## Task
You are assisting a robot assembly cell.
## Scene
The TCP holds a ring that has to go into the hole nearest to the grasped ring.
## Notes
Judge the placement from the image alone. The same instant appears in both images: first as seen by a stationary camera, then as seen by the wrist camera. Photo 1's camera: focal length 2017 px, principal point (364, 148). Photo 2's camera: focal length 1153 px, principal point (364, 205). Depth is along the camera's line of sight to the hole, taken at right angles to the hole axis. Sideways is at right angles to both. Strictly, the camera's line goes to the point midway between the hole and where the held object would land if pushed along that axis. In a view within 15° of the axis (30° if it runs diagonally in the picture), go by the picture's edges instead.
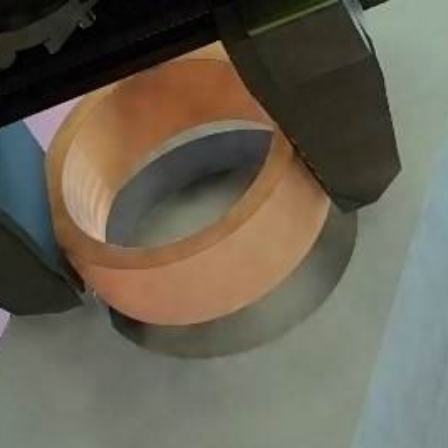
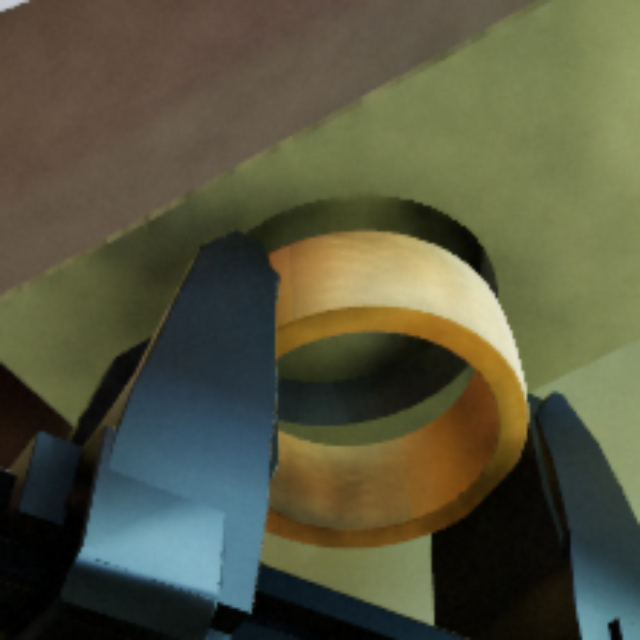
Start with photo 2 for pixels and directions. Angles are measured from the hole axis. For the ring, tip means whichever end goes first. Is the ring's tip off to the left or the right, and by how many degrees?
The right, 4°

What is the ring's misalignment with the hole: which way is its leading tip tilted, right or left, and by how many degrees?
Right, 4 degrees

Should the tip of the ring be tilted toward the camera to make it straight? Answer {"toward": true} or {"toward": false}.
{"toward": true}
